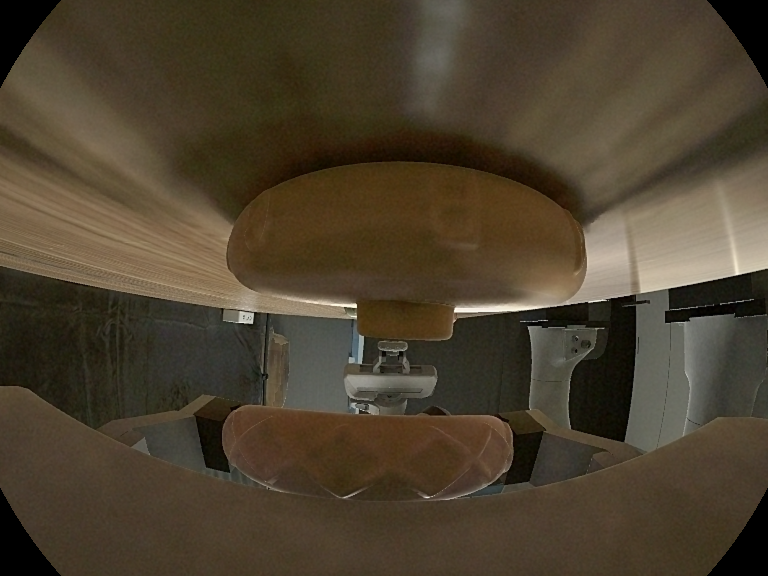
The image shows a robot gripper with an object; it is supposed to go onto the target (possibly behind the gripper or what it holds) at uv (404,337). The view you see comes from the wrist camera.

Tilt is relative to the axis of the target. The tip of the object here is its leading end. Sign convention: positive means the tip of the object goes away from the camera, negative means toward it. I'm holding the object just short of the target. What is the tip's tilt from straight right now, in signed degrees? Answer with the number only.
19
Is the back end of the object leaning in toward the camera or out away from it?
toward
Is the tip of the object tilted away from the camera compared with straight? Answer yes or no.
yes
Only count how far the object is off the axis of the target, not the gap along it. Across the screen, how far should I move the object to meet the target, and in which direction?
8.4 mm to the right
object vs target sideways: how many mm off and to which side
8.4 mm, left
